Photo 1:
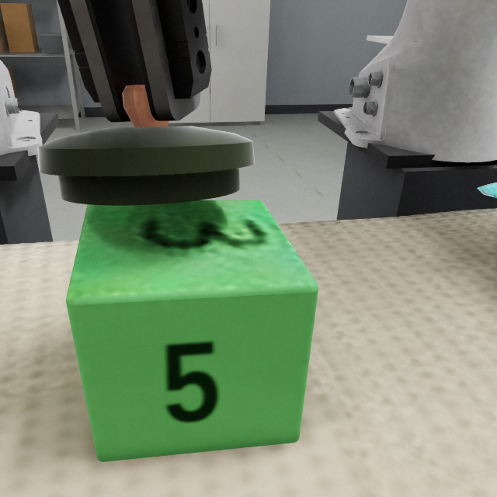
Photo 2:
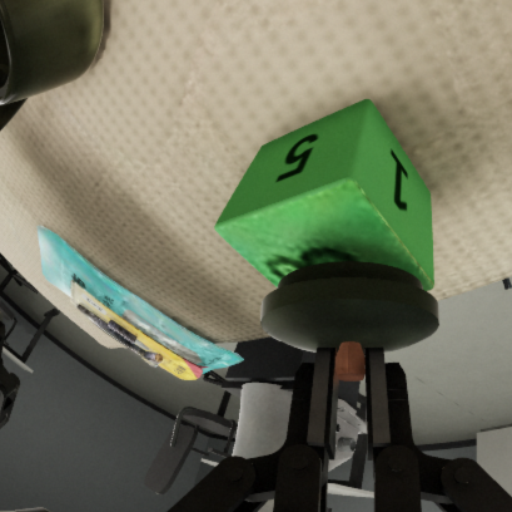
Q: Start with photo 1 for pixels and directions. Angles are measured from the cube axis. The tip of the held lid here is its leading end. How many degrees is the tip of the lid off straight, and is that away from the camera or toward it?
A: 14°, toward the camera
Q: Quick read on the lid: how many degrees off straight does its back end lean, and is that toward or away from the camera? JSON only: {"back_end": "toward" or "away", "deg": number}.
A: {"back_end": "away", "deg": 14}
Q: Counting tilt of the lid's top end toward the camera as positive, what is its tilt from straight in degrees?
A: -14°
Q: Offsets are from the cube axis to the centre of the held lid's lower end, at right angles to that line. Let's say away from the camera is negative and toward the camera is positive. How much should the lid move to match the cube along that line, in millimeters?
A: +9.3 mm
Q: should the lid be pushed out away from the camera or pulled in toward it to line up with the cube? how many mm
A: pulled in toward the camera, 9.3 mm
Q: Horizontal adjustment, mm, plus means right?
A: 9.4 mm
